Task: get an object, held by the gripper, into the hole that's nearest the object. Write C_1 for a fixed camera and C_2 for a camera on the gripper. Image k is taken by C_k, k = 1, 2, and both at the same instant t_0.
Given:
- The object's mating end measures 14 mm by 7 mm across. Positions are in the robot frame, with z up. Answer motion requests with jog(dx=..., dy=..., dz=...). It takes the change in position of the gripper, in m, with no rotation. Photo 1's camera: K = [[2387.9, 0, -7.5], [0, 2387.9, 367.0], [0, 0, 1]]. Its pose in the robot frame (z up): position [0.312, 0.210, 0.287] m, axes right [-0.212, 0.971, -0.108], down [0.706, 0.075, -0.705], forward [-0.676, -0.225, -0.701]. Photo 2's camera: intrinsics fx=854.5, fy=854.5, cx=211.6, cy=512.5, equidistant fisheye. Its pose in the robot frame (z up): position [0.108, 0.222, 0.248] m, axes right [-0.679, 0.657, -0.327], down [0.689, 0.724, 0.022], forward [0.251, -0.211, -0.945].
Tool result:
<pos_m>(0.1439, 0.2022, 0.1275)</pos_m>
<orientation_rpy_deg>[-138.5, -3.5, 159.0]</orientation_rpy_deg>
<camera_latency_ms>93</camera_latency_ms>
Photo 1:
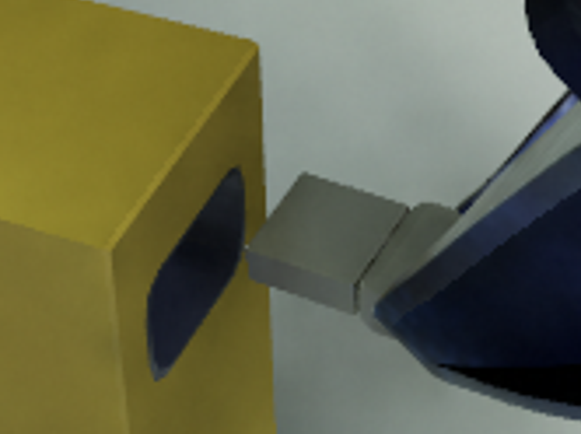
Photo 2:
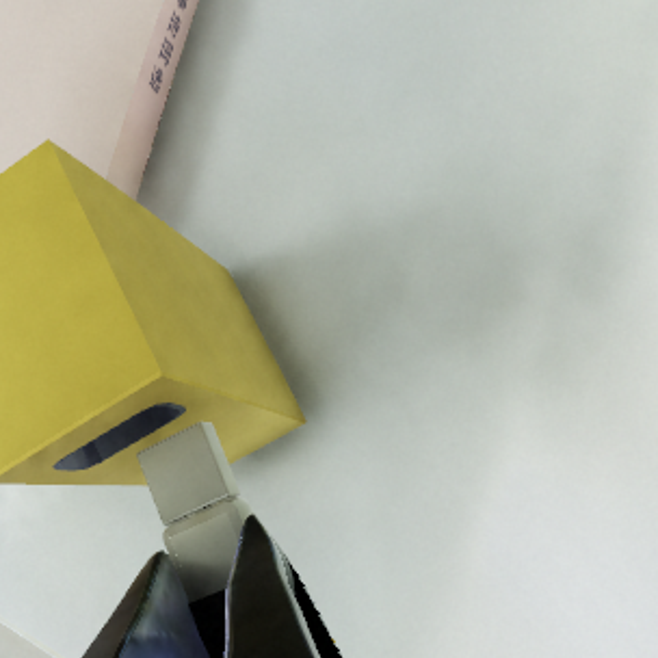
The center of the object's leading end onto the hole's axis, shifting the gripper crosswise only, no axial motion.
jog(dx=0.0079, dy=-0.0024, dz=-0.0010)
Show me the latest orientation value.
[-138.5, -3.5, 159.0]
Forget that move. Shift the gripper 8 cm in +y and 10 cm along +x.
jog(dx=0.1000, dy=0.0800, dz=0.0000)
